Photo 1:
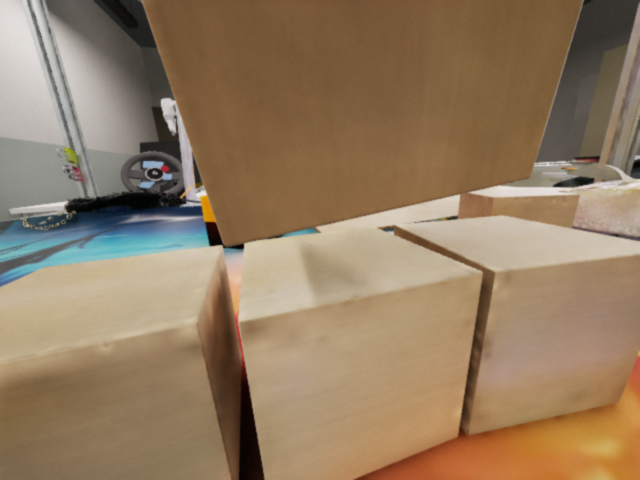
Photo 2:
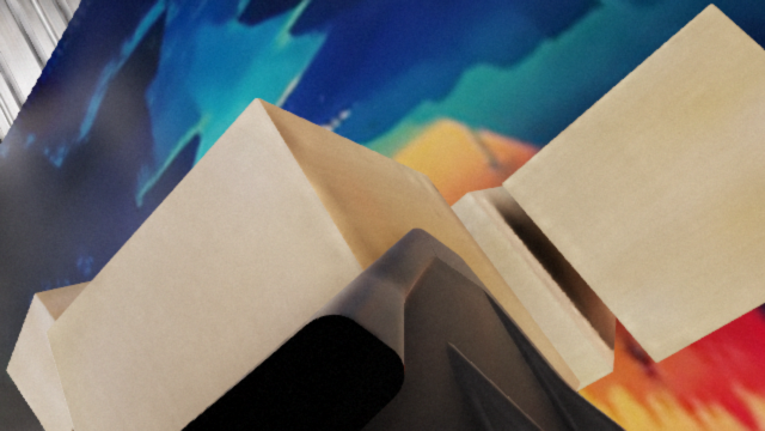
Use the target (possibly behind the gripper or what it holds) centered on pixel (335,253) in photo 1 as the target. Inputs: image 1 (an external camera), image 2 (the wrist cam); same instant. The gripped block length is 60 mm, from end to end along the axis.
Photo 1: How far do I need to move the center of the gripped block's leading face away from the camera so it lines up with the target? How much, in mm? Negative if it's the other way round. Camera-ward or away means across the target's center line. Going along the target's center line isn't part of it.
8
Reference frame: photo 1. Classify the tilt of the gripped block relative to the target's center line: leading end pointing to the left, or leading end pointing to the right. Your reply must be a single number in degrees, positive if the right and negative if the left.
2.5
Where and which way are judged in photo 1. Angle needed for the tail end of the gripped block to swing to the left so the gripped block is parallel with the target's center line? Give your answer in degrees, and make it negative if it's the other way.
-2.5
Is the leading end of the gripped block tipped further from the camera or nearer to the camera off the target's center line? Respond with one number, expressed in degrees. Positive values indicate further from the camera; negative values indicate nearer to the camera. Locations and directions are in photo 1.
11.4
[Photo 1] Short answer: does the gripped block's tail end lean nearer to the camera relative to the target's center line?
Yes
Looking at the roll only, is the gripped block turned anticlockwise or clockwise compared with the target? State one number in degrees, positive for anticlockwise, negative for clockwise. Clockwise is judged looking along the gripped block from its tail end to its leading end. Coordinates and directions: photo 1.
0.5
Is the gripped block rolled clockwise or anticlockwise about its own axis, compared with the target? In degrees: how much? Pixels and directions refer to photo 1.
Anticlockwise, 0.5°
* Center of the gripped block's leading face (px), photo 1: [340, 177]
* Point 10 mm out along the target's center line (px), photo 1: [334, 223]
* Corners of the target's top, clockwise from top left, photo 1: [243, 241], [373, 225], [486, 271], [236, 322]
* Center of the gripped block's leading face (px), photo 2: [402, 339]
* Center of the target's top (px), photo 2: [453, 335]
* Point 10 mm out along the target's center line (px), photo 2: [441, 348]
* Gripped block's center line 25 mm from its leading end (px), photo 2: [346, 355]
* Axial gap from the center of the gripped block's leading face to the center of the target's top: 24 mm
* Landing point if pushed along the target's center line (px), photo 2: [437, 311]
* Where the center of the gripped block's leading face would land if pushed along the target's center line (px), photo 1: [342, 261]
